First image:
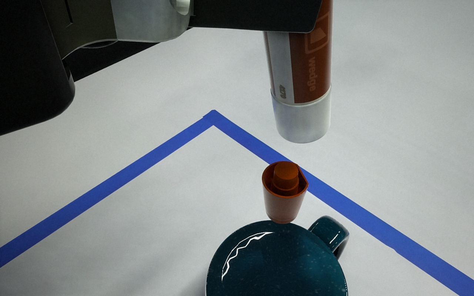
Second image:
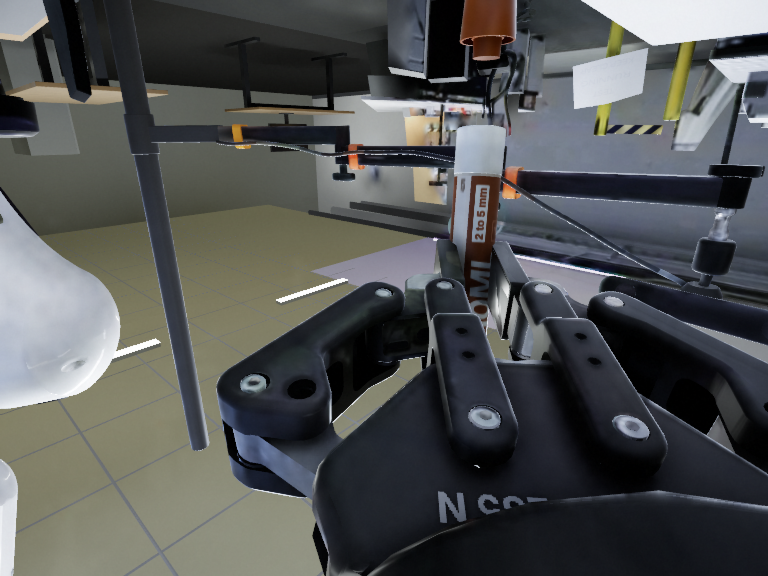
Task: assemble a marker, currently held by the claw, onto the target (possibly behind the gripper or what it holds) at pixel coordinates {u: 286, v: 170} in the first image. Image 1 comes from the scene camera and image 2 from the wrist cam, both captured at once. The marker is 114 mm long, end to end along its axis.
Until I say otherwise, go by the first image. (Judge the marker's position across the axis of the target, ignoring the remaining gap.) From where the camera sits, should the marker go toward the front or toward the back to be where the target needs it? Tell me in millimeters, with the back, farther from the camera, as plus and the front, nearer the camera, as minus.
-1.9 mm

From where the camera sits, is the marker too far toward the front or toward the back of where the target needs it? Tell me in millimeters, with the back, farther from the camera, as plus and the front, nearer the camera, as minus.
+1.9 mm

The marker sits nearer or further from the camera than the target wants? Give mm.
Further, 1.9 mm.

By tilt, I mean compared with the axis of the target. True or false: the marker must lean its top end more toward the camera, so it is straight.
False

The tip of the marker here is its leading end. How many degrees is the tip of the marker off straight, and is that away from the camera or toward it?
5.3°, away from the camera

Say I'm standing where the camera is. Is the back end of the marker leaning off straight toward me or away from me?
Toward

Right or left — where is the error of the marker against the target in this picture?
Right

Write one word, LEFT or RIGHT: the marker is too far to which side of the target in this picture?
RIGHT

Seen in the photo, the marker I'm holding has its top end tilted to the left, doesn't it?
Yes
